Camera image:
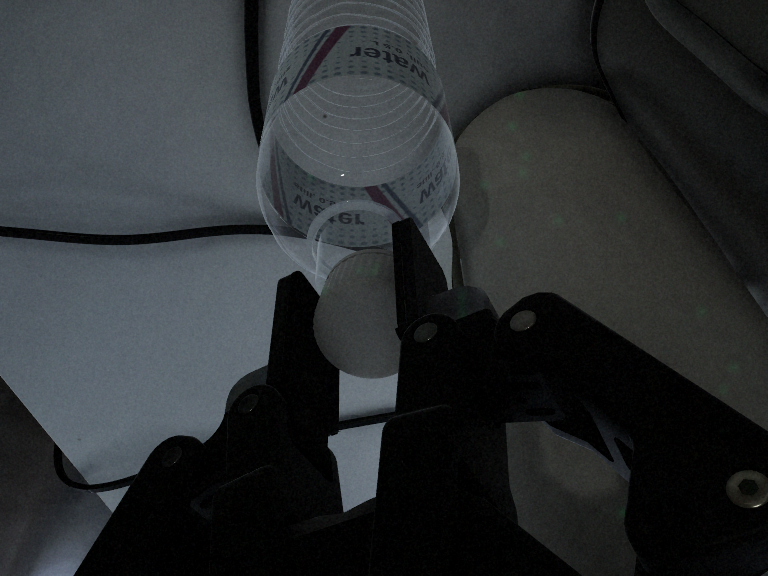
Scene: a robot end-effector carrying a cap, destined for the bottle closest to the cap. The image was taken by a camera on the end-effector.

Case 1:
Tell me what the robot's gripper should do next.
Swing the cap's back end 7° to the right and 16° further from the camera, pivoting on its leading end. Move the cap 0.48 cm to the left. Then slide it straight on.
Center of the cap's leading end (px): (376, 298)
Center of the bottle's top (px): (357, 283)
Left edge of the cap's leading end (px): (323, 297)
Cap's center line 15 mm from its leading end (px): (370, 325)
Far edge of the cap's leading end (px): (375, 345)
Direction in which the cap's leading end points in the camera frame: [0.09, -0.41, 0.91]
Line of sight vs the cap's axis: 26°
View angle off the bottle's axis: 40°
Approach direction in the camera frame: [-0.03, -0.65, 0.76]
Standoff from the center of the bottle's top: 0.59 cm
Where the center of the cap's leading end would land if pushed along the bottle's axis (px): (375, 283)
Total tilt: 18°
